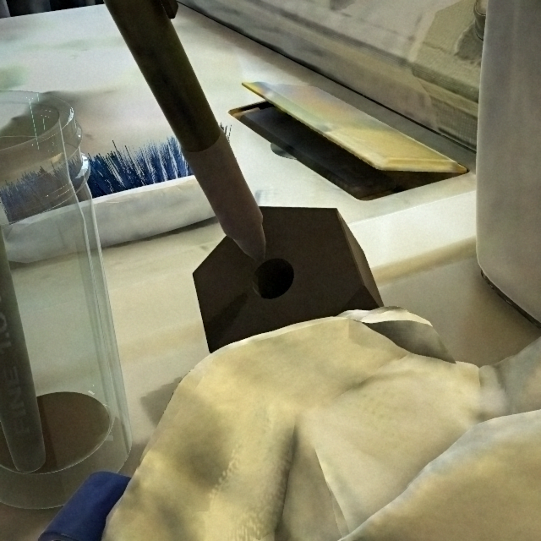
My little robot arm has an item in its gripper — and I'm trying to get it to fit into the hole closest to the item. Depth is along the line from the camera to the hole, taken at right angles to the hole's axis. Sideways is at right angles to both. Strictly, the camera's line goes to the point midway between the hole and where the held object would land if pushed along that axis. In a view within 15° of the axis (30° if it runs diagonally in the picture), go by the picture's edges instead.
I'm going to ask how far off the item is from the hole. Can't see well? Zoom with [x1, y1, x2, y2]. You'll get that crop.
[180, 140, 340, 300]
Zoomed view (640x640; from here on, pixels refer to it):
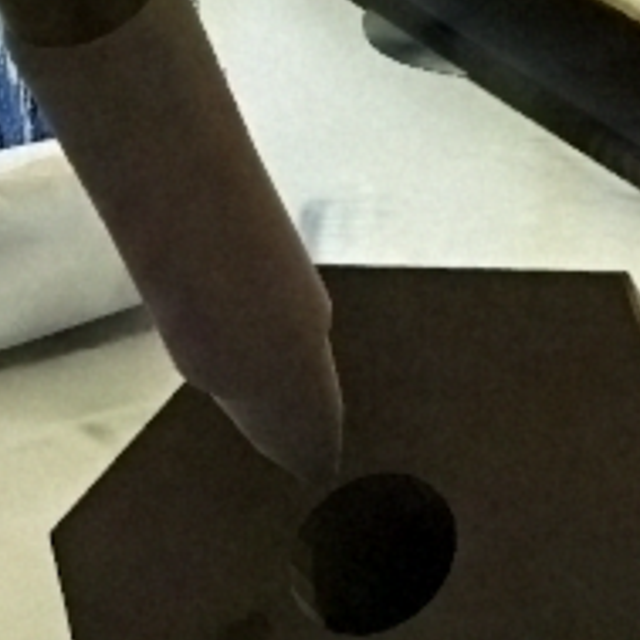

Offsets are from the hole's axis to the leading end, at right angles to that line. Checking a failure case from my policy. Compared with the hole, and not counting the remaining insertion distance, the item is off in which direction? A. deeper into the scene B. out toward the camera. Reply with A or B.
A

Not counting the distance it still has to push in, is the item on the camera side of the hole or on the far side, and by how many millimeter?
On the far side, 4.0 mm.

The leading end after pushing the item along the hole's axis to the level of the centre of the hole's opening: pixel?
(353, 508)

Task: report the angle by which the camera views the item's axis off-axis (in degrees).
41

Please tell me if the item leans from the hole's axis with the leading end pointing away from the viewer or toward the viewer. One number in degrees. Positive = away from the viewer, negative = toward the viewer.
-3

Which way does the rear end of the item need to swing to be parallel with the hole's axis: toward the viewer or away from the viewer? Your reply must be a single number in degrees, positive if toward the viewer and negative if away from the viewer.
3

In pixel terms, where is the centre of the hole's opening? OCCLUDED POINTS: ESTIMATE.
(372, 553)

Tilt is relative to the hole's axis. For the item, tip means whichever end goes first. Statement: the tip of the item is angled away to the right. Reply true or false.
false

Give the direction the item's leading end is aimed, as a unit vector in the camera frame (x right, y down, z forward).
[0.28, 0.57, 0.77]

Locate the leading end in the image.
(321, 470)

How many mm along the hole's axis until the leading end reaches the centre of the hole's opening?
5.9 mm

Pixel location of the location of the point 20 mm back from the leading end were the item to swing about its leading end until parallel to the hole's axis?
(198, 329)

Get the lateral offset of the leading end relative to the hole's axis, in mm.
4.2

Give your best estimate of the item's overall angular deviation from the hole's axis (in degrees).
10
